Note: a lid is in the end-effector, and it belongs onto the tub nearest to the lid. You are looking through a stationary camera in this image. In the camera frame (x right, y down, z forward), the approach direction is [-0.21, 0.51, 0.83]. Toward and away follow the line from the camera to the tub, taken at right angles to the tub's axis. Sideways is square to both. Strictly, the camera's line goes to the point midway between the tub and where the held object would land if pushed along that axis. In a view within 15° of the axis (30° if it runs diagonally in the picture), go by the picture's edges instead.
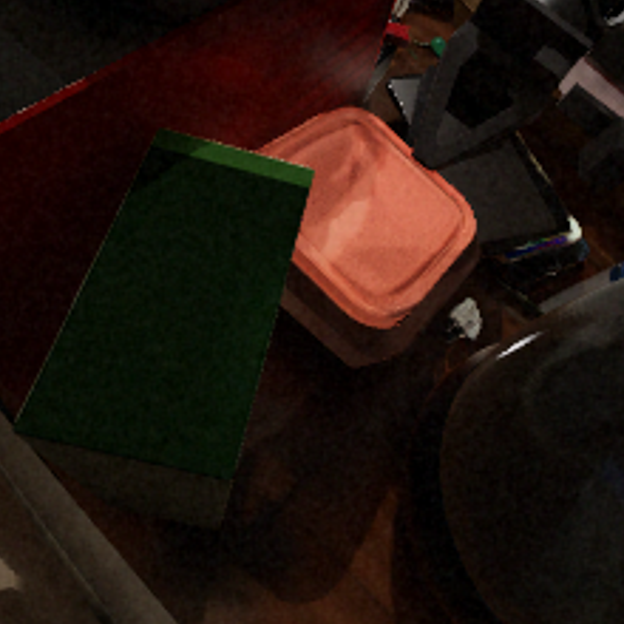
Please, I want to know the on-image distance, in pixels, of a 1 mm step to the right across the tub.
1.9

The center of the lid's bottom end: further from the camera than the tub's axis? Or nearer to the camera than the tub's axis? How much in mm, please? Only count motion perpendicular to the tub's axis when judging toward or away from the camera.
further, 6.1 mm

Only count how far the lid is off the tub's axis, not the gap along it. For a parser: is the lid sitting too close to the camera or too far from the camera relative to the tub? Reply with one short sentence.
It is too far from the camera.

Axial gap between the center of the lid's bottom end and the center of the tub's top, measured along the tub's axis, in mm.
Can't tell exactly at this size: probably 12 to 43 mm. A closer look would help.

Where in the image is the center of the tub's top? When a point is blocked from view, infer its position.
x=371, y=244

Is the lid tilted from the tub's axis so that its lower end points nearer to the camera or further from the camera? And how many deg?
nearer, 9.6°

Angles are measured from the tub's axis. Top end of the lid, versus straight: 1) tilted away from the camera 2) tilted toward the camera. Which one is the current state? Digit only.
1

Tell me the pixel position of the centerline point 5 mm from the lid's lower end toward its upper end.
x=365, y=202

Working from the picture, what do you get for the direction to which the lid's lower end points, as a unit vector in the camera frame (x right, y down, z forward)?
[-0.42, 0.55, 0.72]
